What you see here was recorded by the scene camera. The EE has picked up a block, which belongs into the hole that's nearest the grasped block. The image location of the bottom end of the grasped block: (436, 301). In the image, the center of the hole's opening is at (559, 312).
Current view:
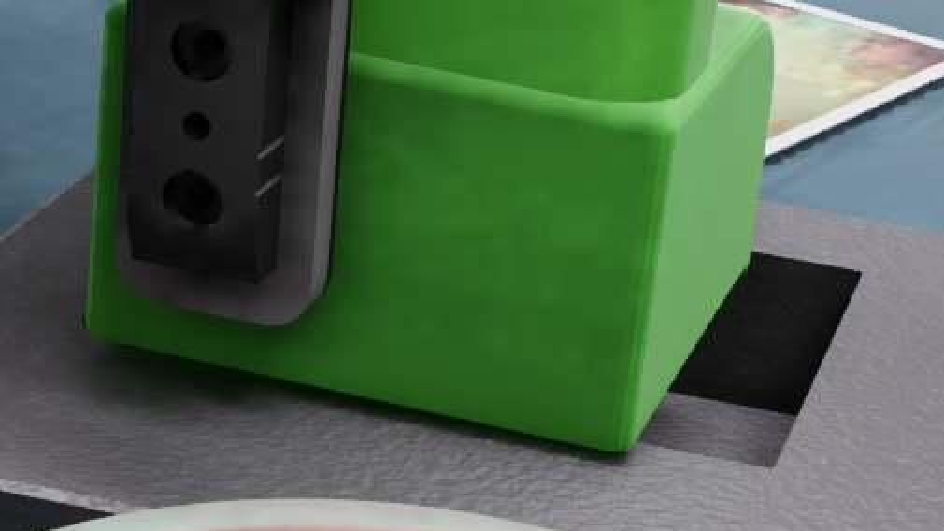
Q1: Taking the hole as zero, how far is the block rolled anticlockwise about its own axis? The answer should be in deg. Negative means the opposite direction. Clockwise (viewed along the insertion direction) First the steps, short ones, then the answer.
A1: Across its leading end, its midline runs from (187, 247) to (692, 356)
Matched to the hole, that would run from (185, 249) to (693, 354)
So it's rolled about 1° clockwise
Answer: -1
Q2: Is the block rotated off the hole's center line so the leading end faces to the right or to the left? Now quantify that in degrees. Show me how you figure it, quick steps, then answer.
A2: Leading end at (436, 301)
30 mm back along its center line: (463, 59)
If it were straight, that would be at (457, 59)
The difference has a component of 6.0 px to the right
At about 8.78 px/mm, that's 6.0 / 8.78 = 0.7 mm
Its top leans asin(0.7 / 30) = 1° that way, so its leading end points to the left
Answer: Left, 1°
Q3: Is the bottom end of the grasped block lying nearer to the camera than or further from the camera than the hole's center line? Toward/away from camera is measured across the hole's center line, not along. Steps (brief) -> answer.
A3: Leading end at (436, 301), hole at (559, 312)
Gap along the axis ≈ 1.5 mm
Pushed straight in, it lands at (435, 313)
Its miss has a component of 12.2 px nearer to the camera
Scale that way ≈ 3.18 px/mm
Offset = 12.2 / 3.18 = 3.8 mm
Answer: Nearer
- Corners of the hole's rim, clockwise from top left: (382, 183), (863, 271), (773, 469), (209, 360)
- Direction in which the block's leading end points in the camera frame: [-0.14, 0.91, 0.39]
